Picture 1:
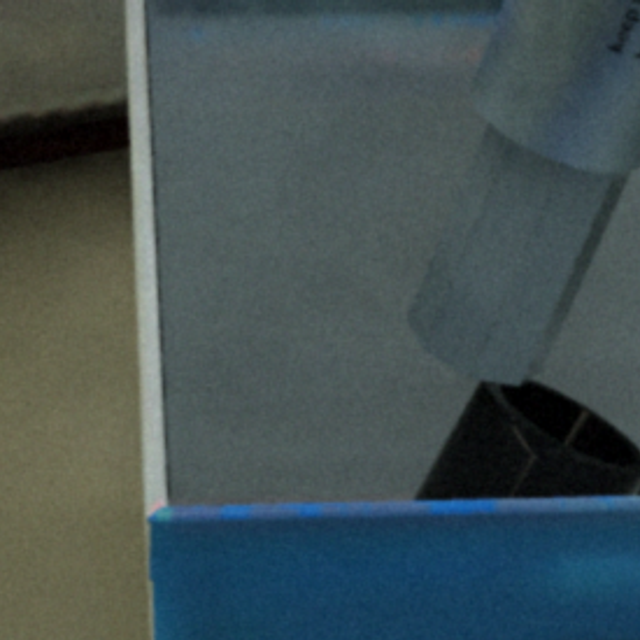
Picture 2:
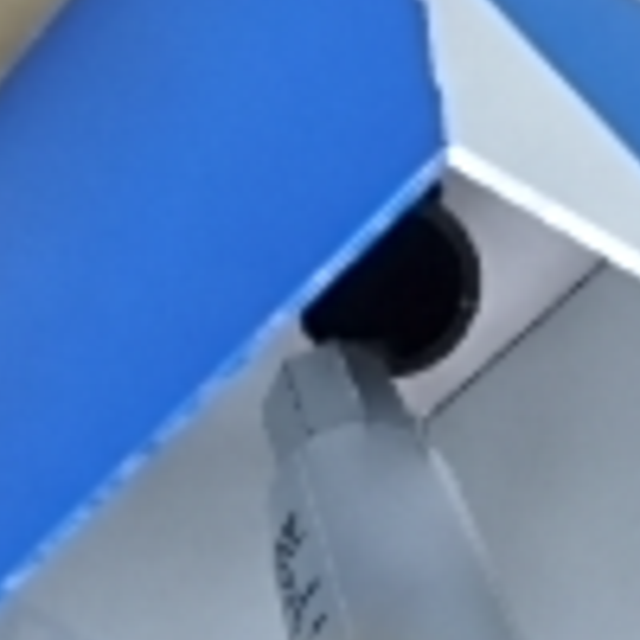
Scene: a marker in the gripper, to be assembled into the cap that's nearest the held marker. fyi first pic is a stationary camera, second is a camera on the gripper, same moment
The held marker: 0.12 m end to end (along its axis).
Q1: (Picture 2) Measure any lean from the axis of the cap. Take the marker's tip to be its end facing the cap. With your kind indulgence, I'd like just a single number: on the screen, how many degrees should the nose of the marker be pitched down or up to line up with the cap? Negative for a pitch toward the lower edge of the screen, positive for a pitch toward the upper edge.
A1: -13.8°
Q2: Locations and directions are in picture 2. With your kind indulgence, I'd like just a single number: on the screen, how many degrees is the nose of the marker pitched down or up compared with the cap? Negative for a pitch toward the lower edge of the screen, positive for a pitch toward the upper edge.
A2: +13.8°
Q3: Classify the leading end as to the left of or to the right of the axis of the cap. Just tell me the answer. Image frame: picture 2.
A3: Left
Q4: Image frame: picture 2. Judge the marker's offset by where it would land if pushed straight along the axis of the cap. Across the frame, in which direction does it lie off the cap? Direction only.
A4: left
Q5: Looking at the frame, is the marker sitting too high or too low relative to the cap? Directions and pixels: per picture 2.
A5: Too low
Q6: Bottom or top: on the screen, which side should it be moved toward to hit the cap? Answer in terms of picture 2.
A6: top
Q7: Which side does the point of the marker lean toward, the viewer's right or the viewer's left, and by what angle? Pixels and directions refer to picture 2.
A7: The viewer's left, 2.3°
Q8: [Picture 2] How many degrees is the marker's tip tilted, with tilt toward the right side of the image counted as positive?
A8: -2.3°
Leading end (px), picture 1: [474, 344]
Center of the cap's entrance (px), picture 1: [567, 422]
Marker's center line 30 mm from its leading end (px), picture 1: [572, 117]
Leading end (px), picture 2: [330, 407]
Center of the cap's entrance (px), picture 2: [388, 284]
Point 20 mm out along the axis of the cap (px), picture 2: [409, 293]
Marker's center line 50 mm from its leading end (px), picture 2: [393, 581]
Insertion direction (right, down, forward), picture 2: [0.02, -0.17, 0.98]
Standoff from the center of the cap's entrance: 4.5 mm
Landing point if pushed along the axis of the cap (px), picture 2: [326, 403]
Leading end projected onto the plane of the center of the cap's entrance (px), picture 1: [455, 378]
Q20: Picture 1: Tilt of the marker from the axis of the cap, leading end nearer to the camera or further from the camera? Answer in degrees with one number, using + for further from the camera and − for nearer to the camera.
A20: 12.8
